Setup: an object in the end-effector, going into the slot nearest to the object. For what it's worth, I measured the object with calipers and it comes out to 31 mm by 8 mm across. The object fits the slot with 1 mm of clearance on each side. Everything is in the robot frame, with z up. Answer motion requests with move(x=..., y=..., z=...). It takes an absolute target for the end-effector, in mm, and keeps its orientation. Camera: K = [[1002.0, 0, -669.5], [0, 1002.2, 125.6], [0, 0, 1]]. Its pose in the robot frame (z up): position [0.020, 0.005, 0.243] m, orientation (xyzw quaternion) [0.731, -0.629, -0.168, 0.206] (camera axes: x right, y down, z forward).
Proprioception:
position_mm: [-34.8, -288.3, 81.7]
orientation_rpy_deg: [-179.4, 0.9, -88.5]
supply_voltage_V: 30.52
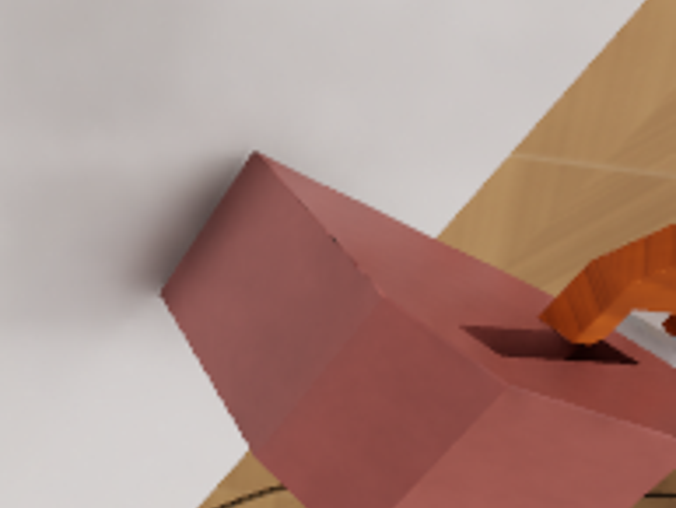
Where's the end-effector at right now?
[-34.8, -288.3, 81.7]
